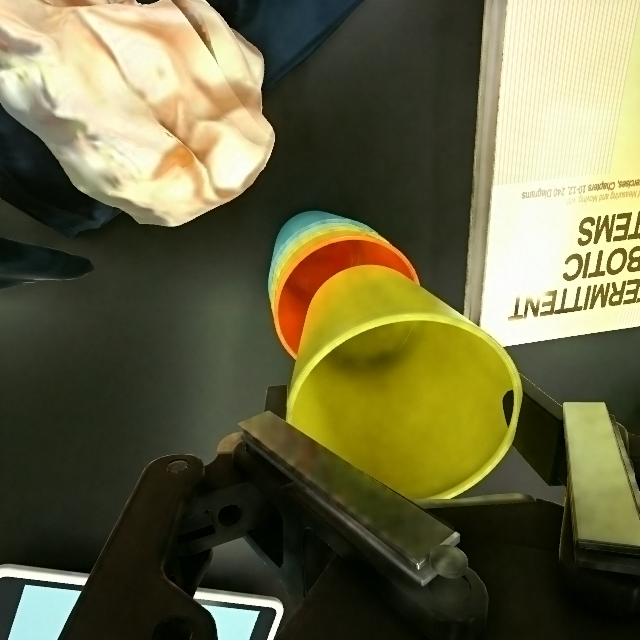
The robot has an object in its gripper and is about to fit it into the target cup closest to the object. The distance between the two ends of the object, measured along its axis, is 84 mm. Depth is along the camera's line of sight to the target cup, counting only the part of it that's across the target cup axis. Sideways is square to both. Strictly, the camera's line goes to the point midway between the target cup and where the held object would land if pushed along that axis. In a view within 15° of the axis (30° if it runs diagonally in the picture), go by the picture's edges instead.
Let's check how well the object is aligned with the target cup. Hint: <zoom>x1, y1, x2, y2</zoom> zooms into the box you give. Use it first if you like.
<zoom>250, 210, 580, 540</zoom>
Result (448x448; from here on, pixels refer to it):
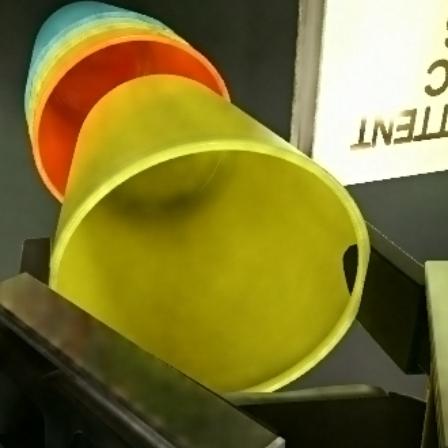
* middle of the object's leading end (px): (155, 146)
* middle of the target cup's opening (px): (134, 135)
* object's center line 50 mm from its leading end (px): (182, 217)
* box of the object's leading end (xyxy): [83, 77, 226, 209]
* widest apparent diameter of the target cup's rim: 195 px
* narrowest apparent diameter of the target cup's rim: 172 px
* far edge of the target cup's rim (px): (178, 205)
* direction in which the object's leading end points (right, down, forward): [-0.07, -0.41, 0.91]
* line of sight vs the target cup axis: 27°
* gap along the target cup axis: 13.5 mm
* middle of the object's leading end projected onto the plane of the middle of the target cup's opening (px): (145, 132)
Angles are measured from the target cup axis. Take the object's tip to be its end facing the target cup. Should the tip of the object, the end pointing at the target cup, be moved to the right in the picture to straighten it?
No
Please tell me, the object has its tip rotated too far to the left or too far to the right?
Too far to the right.
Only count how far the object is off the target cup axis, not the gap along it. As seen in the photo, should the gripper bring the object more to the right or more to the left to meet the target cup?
It should bring it more to the left.
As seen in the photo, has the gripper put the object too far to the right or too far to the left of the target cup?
It has put it too far to the right.
